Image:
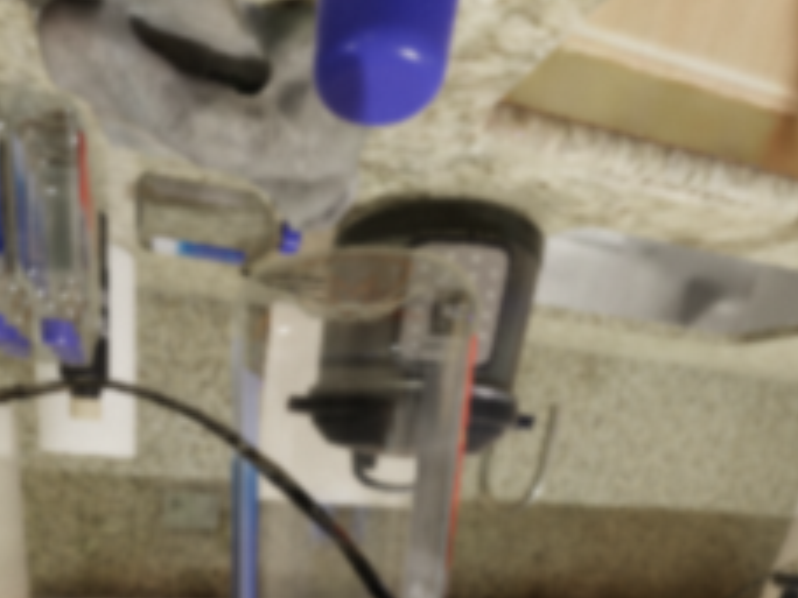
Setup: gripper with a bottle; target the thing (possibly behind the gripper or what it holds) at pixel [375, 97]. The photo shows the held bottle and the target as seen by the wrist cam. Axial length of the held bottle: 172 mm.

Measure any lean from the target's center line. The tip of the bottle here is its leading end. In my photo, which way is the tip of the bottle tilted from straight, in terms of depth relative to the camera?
Away from the camera

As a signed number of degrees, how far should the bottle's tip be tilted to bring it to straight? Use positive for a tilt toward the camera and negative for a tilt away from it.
+3°

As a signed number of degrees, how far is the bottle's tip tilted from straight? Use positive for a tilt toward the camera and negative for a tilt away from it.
-3°

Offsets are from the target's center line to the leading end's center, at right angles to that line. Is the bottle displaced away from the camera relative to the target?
Yes

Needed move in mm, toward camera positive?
4.2 mm

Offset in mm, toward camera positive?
-4.2 mm

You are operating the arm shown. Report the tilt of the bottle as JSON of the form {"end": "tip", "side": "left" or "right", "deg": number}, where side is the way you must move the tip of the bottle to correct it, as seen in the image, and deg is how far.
{"end": "tip", "side": "right", "deg": 4}

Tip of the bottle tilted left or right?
Left
